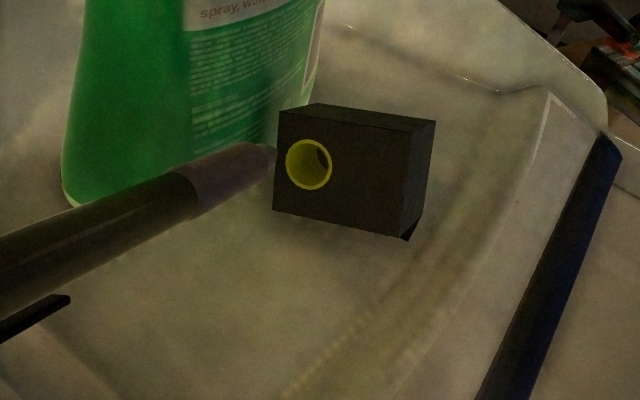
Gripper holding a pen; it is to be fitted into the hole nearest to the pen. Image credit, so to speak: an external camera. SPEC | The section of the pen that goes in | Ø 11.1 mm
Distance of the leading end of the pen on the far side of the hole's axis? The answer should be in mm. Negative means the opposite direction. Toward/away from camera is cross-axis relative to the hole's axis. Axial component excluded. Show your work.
Leading end at (273, 152), hole at (308, 164)
Gap along the axis ≈ 14.3 mm
Pushed straight in, it lands at (296, 144)
Its miss has a component of 3.7 px away from the camera
Scale that way ≈ 3.16 px/mm
Offset = 3.7 / 3.16 = 1.2 mm
Answer: 1.2
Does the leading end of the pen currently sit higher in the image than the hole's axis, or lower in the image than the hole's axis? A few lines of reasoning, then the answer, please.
Leading end at (273, 152), hole at (308, 164)
Gap along the axis ≈ 14.3 mm
Pushed straight in, it lands at (296, 144)
Its miss has a component of 23.4 px up in the image
Scale that way ≈ 3.54 px/mm
Offset = 23.4 / 3.54 = 6.6 mm
Answer: Higher
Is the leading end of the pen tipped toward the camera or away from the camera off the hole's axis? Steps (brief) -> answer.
Leading end at (273, 152)
50 mm back along its center line: (169, 200)
If it were straight, that would be at (155, 193)
The difference has a component of 10.3 px toward the camera
At about 4.14 px/mm, that's 10.3 / 4.14 = 2.5 mm
Its back end leans asin(2.5 / 50) = 3° that way, so its leading end points away from the camera
Answer: Away
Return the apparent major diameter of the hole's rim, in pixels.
44 px
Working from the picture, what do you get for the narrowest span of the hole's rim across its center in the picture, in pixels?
39 px
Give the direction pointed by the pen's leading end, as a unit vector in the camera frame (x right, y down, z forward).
[0.33, -0.25, 0.91]
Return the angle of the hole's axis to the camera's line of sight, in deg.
26°
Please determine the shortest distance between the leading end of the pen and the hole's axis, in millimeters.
6.7 mm
